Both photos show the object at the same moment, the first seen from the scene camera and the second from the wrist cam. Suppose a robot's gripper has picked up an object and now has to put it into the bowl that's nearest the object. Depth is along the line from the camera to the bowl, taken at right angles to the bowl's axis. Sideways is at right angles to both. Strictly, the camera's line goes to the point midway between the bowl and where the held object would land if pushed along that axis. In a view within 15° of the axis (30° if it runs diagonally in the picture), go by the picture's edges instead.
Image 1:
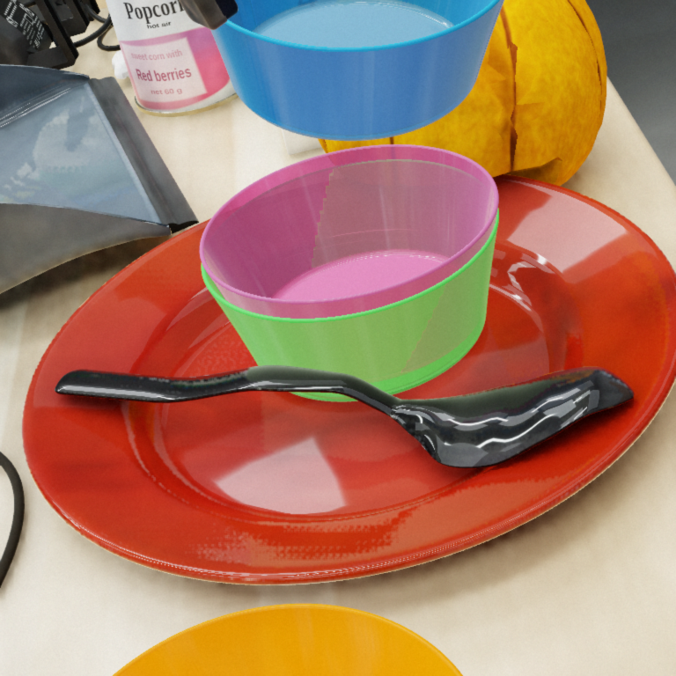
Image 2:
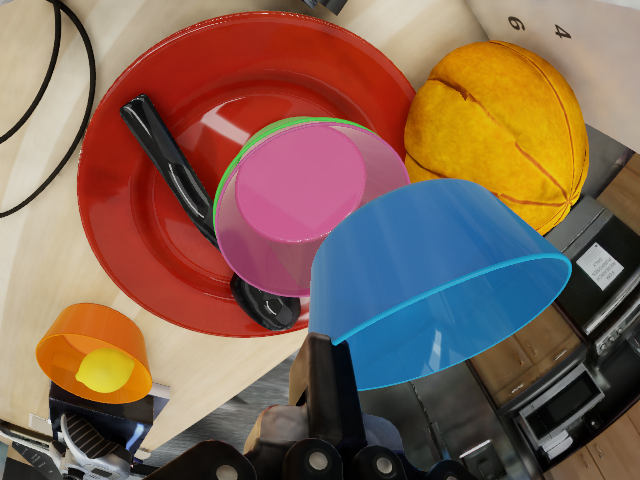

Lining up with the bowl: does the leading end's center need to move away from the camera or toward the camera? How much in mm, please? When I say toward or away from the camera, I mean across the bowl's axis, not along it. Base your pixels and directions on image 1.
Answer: Toward, 29.1 mm
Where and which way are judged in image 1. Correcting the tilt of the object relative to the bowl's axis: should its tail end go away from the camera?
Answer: Yes
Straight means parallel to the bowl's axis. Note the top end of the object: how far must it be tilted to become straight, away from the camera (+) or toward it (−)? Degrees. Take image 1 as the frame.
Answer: 11°
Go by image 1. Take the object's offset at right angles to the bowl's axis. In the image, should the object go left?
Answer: Yes
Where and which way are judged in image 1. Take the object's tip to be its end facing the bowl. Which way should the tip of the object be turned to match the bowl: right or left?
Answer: Right
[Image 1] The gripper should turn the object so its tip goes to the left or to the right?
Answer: So the tip goes to the right.
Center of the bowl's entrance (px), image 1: [347, 218]
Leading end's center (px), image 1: [354, 69]
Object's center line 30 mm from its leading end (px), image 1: [352, 2]
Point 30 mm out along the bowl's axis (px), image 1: [332, 150]
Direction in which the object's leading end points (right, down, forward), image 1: [0.03, 0.70, 0.71]
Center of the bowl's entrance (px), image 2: [320, 222]
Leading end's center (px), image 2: [408, 251]
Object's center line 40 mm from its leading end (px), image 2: [440, 325]
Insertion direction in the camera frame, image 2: [-0.25, -0.58, 0.77]
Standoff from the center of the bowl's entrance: 47.4 mm
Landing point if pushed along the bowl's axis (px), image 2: [372, 202]
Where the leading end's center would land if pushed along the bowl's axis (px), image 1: [376, 175]
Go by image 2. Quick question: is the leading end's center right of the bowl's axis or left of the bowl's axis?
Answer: Right
